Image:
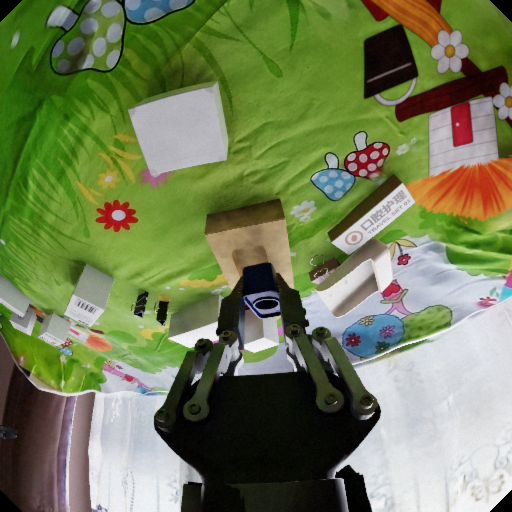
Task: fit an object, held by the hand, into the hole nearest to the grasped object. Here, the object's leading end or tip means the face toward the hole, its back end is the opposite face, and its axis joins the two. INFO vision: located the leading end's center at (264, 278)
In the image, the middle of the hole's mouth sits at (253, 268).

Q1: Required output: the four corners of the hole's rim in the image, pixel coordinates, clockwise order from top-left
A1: (229, 250), (264, 244), (273, 282), (244, 287)
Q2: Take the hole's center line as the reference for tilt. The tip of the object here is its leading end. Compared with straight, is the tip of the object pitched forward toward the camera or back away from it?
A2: The tip is pitched forward toward the camera.
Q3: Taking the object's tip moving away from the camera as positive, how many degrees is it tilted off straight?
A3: -6°
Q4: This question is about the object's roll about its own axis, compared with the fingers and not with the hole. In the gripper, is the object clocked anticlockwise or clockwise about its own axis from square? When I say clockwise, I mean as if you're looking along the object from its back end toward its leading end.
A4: anticlockwise
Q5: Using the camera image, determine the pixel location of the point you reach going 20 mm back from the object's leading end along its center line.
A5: (266, 300)
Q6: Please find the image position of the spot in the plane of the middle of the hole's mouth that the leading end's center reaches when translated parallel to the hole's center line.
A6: (262, 267)
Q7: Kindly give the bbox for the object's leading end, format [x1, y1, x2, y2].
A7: [240, 259, 283, 293]
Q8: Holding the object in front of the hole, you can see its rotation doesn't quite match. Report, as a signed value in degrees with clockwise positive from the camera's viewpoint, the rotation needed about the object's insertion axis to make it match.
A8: +6 degrees
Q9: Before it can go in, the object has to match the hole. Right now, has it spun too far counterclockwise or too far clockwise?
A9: counterclockwise
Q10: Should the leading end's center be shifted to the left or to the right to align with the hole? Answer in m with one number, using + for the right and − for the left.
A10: -0.0080
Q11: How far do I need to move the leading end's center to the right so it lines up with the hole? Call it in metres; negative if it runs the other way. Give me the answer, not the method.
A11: -0.0080
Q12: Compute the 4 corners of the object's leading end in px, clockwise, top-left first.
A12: (240, 266), (271, 259), (283, 288), (258, 293)
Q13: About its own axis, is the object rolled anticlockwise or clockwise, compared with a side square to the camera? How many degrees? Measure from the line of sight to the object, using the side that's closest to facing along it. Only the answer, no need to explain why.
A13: anticlockwise, 13°
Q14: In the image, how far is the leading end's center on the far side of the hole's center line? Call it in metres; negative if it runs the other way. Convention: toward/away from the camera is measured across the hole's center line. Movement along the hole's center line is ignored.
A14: -0.0001
